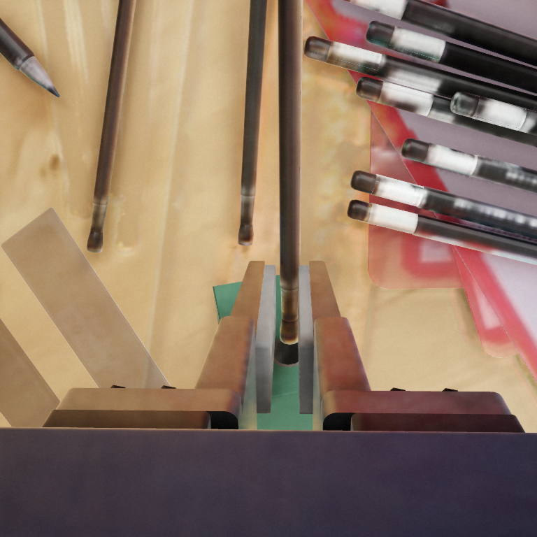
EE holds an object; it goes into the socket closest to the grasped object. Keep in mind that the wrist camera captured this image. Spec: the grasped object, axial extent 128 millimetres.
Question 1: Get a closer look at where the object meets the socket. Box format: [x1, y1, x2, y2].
[210, 240, 350, 380]
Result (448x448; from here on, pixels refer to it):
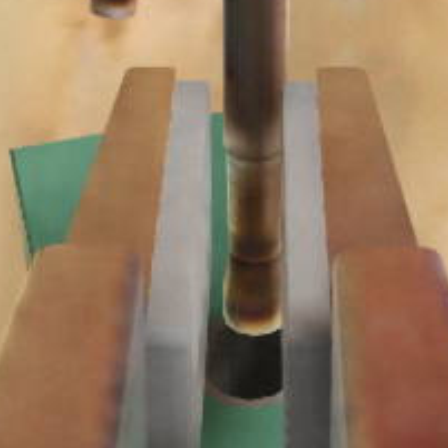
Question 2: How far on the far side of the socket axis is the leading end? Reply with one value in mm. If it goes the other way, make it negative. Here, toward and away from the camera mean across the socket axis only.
+2
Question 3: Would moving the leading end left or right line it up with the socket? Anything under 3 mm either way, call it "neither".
neither
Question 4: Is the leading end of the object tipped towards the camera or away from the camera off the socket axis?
Towards
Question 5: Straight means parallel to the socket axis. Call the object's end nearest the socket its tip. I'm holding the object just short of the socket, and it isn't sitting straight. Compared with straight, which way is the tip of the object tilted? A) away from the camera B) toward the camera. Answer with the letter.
B
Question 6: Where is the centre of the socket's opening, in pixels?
x=250, y=359
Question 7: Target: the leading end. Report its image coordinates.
x=255, y=315
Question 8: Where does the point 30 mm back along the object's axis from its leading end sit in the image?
x=255, y=35
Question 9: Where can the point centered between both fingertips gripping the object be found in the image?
x=246, y=169
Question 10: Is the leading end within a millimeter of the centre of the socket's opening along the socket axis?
No
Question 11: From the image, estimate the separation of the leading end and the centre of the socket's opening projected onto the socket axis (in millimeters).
4 mm
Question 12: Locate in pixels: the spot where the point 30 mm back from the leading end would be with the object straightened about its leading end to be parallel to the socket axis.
x=249, y=84
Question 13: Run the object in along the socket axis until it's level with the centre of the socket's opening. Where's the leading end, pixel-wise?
x=255, y=342
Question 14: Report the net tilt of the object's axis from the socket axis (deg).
13°
